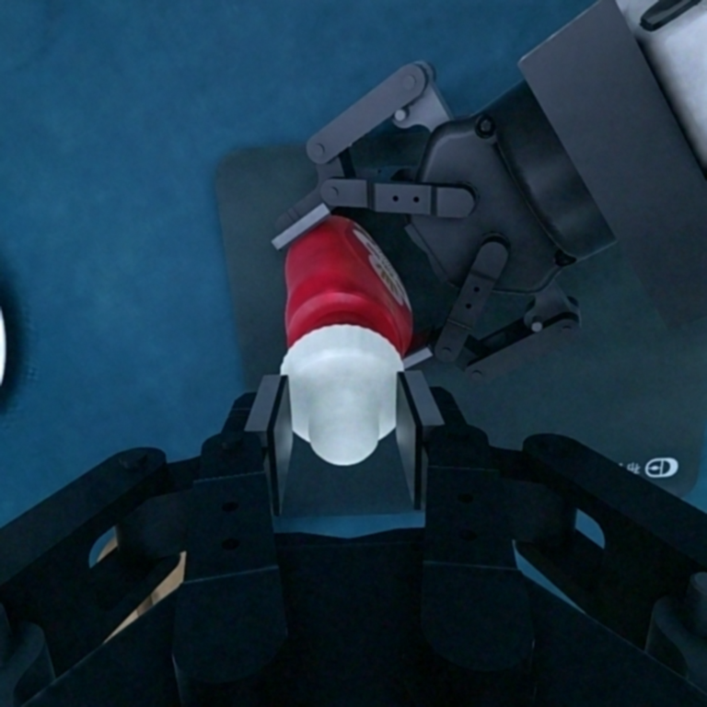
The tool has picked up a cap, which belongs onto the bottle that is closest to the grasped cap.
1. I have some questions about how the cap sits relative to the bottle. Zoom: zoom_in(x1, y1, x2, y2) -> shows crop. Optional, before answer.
zoom_in(260, 280, 480, 500)
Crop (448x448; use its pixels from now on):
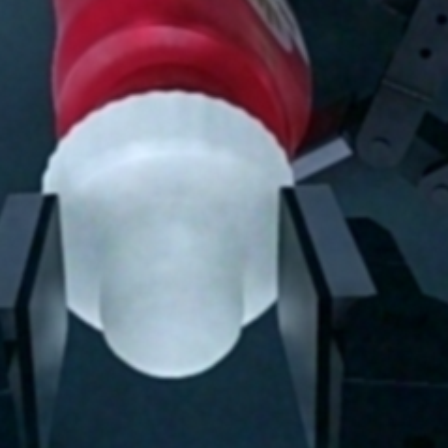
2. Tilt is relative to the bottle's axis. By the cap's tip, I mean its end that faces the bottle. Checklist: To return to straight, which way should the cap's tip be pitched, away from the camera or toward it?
The tip should be pitched 14° away from the camera.
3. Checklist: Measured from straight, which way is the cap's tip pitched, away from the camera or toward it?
The tip is pitched 14° toward the camera.
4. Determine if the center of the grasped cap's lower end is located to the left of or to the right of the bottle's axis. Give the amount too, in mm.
0.9 mm right
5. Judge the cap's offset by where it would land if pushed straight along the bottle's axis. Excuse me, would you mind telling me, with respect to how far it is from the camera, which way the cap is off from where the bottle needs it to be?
Too near the camera
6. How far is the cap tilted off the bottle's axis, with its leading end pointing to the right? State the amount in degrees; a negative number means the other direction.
-5
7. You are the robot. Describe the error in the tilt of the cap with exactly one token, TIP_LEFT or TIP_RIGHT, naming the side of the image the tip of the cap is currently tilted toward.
TIP_LEFT
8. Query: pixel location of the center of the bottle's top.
(167, 164)
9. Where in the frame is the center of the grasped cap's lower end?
(168, 198)
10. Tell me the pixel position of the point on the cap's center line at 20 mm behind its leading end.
(171, 282)
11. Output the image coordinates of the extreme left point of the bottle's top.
(80, 152)
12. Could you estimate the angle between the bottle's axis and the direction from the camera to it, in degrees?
20
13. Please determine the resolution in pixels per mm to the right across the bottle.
5.8
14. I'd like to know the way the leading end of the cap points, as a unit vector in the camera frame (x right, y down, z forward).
[-0.03, -0.55, 0.83]
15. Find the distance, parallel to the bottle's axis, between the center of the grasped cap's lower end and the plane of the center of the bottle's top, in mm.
22.2 mm
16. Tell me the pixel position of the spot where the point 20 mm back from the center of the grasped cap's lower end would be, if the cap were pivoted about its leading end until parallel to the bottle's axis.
(162, 252)
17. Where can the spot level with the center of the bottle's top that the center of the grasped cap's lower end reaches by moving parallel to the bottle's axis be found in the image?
(174, 150)
